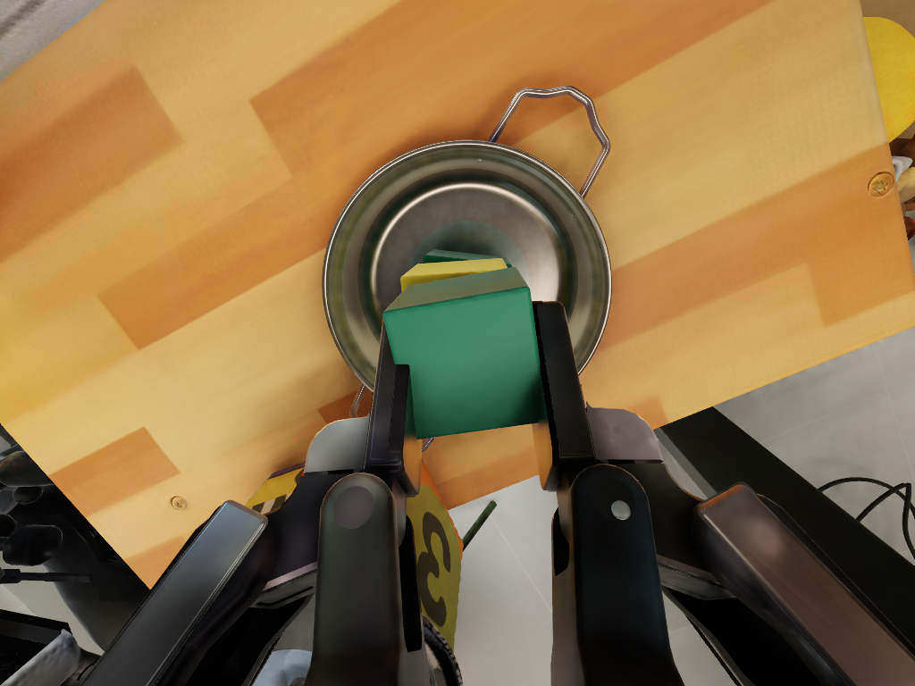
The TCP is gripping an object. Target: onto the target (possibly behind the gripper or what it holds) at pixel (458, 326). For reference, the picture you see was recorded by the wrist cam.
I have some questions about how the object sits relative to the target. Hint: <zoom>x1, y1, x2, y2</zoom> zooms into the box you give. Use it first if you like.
<zoom>340, 200, 560, 420</zoom>
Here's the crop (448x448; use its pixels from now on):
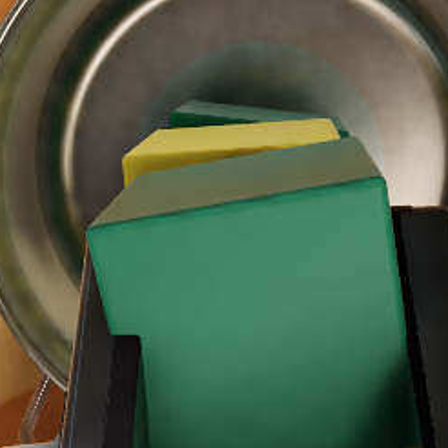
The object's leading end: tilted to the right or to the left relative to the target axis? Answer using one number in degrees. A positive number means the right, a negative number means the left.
0
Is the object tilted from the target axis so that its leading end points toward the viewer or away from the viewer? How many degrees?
1 degree toward
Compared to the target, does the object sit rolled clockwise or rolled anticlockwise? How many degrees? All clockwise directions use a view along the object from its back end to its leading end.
6 degrees anticlockwise
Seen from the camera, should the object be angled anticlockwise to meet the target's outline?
No
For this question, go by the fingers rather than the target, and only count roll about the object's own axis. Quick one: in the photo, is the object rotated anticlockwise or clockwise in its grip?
It's rotated anticlockwise in its grip.
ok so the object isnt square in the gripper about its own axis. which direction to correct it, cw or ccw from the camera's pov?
cw
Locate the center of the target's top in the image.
[239, 257]
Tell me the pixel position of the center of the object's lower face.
[264, 263]
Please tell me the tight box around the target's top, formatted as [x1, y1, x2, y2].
[119, 140, 353, 364]
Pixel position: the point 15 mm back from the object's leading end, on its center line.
[262, 299]
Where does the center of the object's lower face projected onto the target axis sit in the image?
[239, 260]
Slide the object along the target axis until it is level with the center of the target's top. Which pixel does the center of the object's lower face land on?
[265, 260]
